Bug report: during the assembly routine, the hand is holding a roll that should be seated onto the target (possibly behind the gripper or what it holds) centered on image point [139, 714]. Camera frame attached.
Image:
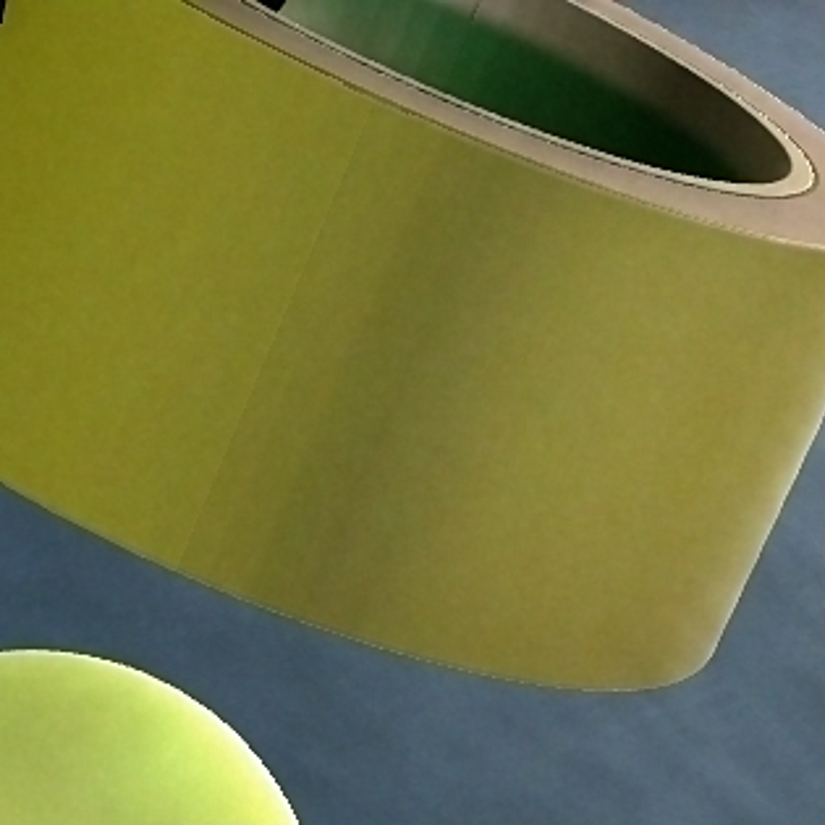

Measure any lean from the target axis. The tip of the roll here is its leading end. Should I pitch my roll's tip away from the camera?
Yes.

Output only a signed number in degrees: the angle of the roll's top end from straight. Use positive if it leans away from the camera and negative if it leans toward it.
8

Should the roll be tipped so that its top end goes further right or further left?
right
